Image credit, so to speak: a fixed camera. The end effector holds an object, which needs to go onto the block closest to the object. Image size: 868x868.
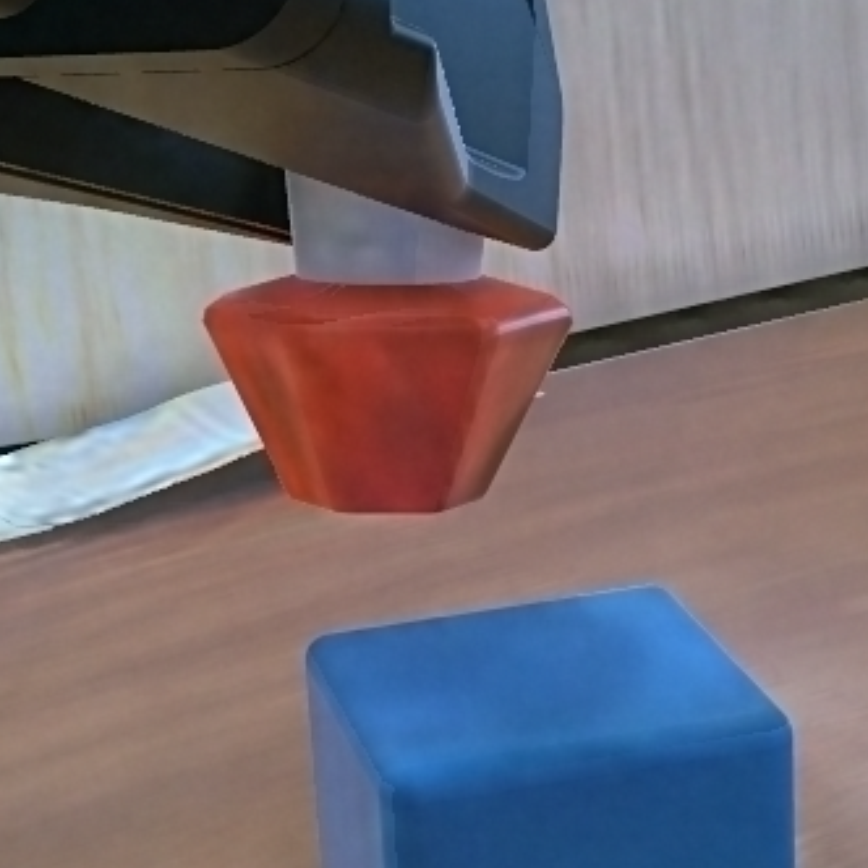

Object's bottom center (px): x=386, y=500
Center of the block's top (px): x=538, y=671
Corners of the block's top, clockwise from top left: x=299, y=630, x=669, y=573, x=799, y=717, x=385, y=784
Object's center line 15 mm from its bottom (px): x=387, y=311
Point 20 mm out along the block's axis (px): x=526, y=420
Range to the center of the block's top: 21.9 cm
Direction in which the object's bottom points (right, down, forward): [0.00, 0.99, 0.15]
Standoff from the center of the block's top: 9 mm
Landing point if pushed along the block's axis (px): x=393, y=600
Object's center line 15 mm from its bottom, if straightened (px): x=374, y=320
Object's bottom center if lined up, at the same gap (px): x=533, y=566
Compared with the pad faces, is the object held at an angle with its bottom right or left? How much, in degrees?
2° left
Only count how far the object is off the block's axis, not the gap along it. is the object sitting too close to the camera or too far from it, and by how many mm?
too far from the camera, 15 mm
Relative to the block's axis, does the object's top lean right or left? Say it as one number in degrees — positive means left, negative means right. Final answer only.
-4
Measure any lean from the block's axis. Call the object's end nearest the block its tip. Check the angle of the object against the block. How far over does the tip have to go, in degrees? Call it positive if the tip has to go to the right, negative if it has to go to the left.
+4°
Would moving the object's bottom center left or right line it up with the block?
Right
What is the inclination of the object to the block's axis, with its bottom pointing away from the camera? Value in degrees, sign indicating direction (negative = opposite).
-12
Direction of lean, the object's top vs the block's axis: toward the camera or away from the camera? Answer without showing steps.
Away
